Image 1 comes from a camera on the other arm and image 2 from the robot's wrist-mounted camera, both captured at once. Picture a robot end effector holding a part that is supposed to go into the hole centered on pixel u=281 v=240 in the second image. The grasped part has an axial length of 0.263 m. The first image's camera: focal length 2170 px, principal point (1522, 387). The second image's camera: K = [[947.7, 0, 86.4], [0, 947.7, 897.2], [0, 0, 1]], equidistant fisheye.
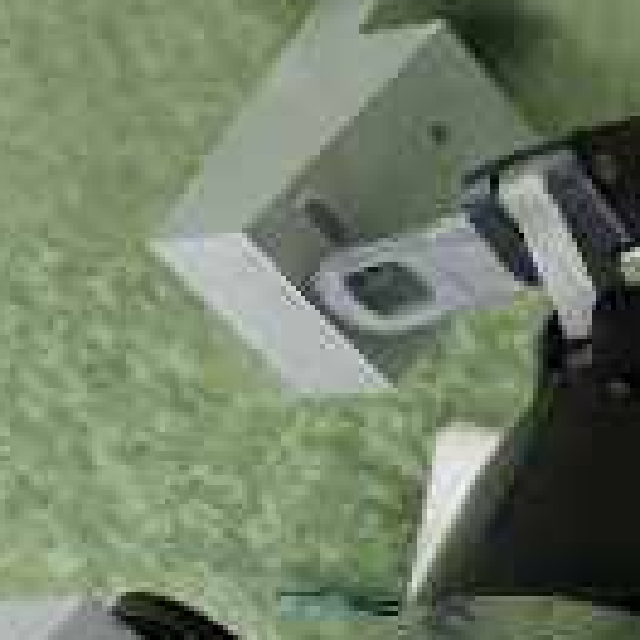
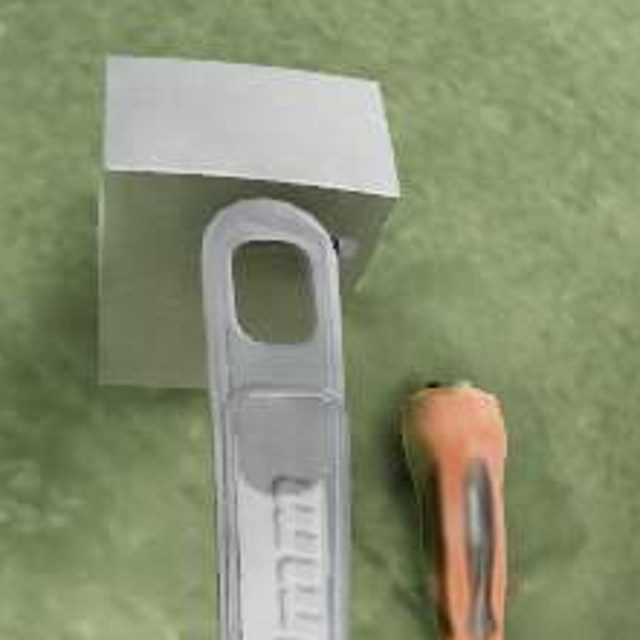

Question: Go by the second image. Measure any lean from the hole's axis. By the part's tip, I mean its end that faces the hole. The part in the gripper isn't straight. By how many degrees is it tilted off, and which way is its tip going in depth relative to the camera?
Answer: 11°, tip toward the camera
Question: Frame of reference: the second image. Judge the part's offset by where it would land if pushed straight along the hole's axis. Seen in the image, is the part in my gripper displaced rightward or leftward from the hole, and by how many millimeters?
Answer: Leftward, 2.6 mm
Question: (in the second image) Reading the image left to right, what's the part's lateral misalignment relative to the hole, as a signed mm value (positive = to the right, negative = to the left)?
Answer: -2.6 mm
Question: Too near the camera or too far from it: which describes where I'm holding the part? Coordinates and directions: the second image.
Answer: Too near the camera.
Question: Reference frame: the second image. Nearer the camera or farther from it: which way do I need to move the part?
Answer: Farther from it.
